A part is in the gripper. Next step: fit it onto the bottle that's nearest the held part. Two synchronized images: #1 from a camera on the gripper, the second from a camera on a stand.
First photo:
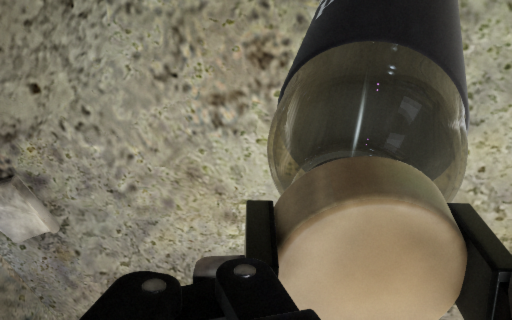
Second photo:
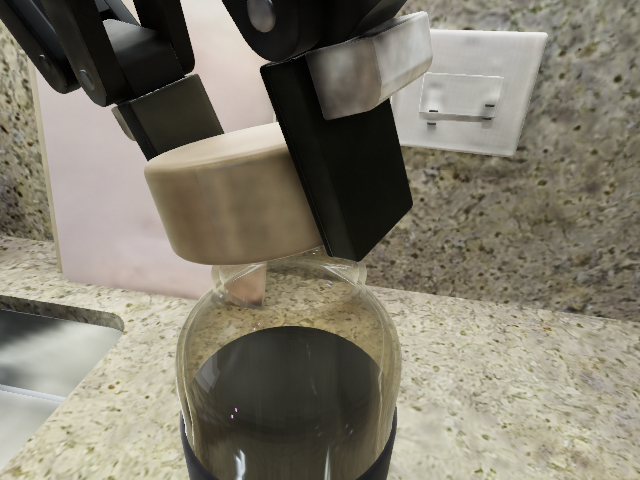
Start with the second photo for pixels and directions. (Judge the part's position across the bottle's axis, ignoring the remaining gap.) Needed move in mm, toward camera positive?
-1.2 mm
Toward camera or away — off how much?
1.2 mm toward the camera.
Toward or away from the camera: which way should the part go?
Away from the camera
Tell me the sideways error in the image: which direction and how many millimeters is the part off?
Left, 3.5 mm
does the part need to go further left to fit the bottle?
no
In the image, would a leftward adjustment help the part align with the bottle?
No
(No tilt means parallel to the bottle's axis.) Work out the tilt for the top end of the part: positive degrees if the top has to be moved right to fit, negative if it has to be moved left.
+12°
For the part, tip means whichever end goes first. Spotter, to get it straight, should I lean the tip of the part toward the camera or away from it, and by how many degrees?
Away from the camera, 7°
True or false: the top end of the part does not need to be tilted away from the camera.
True
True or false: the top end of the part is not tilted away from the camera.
False
